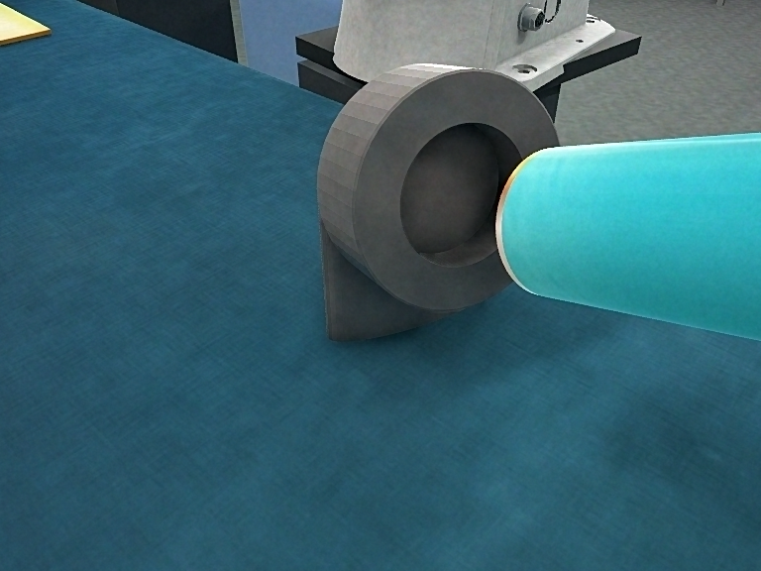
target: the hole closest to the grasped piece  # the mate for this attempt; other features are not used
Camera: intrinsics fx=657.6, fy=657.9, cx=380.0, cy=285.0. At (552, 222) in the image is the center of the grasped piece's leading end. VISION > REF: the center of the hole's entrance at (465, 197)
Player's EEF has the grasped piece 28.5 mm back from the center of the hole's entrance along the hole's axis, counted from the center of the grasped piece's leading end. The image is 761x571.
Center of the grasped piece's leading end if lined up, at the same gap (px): (520, 220)
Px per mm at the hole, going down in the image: 3.3
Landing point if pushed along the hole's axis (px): (494, 200)
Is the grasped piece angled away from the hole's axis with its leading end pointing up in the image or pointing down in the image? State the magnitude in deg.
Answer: Down, 12°
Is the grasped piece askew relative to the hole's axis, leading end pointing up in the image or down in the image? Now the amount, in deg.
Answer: Down, 12°
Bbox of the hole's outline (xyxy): [400, 123, 526, 267]
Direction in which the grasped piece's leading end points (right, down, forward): [-0.49, -0.13, 0.86]
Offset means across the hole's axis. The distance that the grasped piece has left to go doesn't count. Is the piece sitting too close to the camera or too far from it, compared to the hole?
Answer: Too far
